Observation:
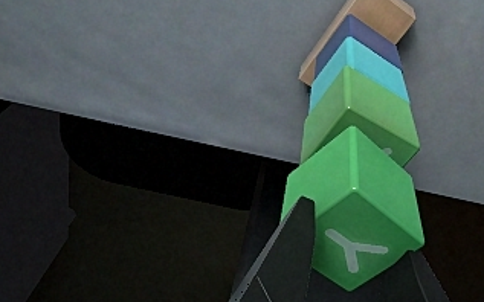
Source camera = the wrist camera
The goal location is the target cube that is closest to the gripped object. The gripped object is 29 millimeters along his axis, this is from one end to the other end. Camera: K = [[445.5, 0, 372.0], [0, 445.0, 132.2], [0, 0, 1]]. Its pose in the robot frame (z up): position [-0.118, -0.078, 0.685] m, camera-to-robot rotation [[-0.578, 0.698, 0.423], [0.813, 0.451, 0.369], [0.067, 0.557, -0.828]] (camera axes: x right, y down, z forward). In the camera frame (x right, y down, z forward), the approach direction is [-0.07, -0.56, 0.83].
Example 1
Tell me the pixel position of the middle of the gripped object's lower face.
(350,176)
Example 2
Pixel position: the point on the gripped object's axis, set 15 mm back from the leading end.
(351,208)
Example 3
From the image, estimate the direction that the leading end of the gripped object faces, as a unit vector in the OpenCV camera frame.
[-0.06, -0.55, 0.83]
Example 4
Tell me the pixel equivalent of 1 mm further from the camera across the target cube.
2.5
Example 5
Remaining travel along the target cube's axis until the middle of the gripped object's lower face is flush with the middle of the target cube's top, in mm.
3.1 mm
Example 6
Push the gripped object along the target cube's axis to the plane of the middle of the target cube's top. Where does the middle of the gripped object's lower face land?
(350,170)
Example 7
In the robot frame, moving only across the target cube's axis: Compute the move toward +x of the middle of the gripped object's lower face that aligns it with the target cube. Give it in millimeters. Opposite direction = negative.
-5.7
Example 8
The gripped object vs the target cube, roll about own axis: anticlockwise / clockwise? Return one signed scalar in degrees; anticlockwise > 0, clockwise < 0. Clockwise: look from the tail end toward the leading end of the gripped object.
-13
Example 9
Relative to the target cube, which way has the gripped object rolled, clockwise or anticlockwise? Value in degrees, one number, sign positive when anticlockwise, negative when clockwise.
-13
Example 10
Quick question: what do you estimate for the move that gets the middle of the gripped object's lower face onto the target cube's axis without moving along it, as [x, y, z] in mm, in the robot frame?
[-5.7, 0.1, 0.0]
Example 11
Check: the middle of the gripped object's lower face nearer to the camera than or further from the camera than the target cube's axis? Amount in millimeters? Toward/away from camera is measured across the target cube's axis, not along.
4.5 mm further
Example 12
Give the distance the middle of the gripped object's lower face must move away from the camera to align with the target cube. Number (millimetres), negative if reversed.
-4.5
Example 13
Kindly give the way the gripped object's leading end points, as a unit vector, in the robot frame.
[0.00, 0.01, -1.00]
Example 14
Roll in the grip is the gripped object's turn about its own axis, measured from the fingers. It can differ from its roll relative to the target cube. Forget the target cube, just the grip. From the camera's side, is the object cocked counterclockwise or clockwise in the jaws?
clockwise
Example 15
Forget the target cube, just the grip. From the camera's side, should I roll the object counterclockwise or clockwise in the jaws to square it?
counterclockwise
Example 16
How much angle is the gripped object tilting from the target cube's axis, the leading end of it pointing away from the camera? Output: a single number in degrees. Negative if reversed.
0
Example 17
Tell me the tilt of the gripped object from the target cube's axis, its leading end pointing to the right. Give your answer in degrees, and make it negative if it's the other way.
1
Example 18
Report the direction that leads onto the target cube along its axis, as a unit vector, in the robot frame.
[0.00, 0.00, -1.00]
